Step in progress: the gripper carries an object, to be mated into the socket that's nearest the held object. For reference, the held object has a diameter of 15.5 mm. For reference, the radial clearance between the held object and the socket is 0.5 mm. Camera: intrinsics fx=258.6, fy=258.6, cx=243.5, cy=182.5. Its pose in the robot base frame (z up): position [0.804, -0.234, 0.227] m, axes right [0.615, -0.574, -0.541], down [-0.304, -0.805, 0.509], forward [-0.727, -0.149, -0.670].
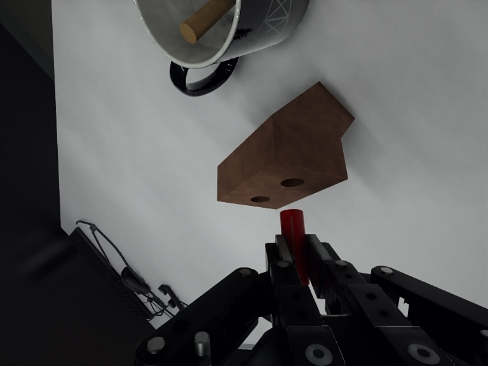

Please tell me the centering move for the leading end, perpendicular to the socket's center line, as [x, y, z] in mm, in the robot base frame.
[0.1, -2.5, -2.5]
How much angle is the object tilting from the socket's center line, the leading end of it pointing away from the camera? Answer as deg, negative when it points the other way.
1
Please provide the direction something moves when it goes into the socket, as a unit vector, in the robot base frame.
[0.00, 0.71, -0.71]
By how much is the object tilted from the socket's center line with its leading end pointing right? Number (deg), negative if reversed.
1
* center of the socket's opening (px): (292, 182)
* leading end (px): (291, 212)
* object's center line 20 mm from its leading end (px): (293, 242)
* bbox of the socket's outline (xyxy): [280, 178, 303, 187]
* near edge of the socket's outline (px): (291, 178)
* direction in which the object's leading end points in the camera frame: [-0.01, -0.93, 0.37]
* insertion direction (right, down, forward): [-0.02, -0.93, 0.37]
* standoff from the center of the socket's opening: 21.8 mm
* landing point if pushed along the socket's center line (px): (288, 181)
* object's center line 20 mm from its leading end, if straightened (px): (294, 242)
